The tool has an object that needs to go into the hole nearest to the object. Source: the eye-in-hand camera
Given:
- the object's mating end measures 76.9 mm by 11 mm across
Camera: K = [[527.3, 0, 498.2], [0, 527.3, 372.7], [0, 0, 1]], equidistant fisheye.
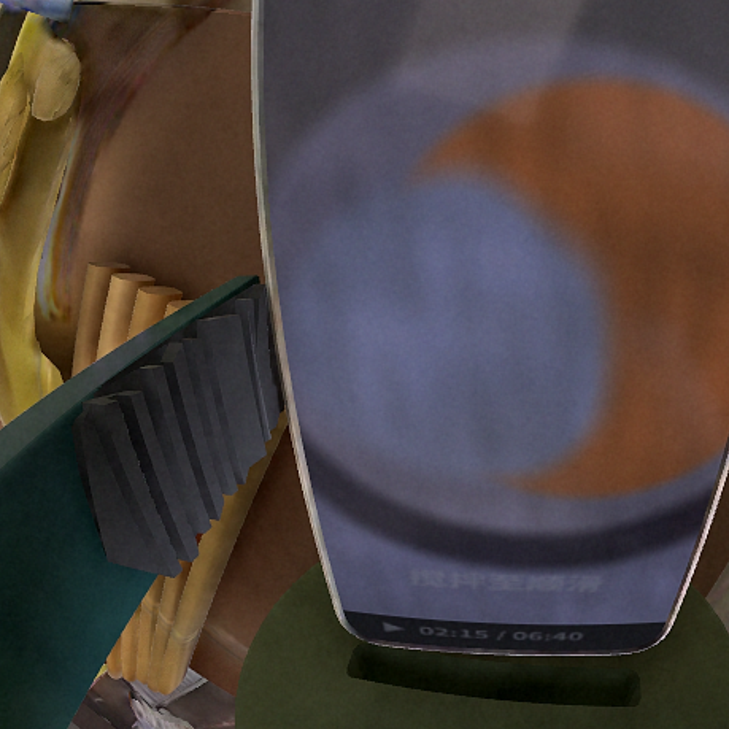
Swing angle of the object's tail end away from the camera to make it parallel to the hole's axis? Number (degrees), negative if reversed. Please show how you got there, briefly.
If it were straight, the object would be seen about 33° from end-on
It's seen about 35° from end-on
Its tail end leans 35 - 33 = 2° further from the camera, so its leading end points nearer to the camera
=> -2
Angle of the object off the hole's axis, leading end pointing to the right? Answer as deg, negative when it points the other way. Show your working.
Leading end at (502, 640)
50 mm back along its center line: (511, 480)
If it were straight, that would be at (506, 485)
The difference has a component of 5.2 px to the right
At about 5.64 px/mm, that's 5.2 / 5.64 = 0.9 mm
Its tail end leans asin(0.9 / 50) = 1° that way, so its leading end points to the left
=> -1
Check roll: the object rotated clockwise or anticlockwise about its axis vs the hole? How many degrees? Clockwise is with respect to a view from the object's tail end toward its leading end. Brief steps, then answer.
Across its leading end, its midline runs from (366, 629) to (638, 640)
Matched to the hole, that would run from (369, 621) to (639, 648)
So it's rolled about 5° anticlockwise
=> anticlockwise, 5 deg
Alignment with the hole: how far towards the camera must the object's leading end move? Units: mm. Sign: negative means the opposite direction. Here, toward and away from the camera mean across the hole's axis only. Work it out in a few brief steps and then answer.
Leading end at (502, 640), hole at (492, 679)
Gap along the axis ≈ 16.9 mm
Pushed straight in, it lands at (502, 673)
Its miss has a component of 6.1 px further from the camera
Scale that way ≈ 3.17 px/mm
Offset = 6.1 / 3.17 = 1.9 mm
=> 1.9
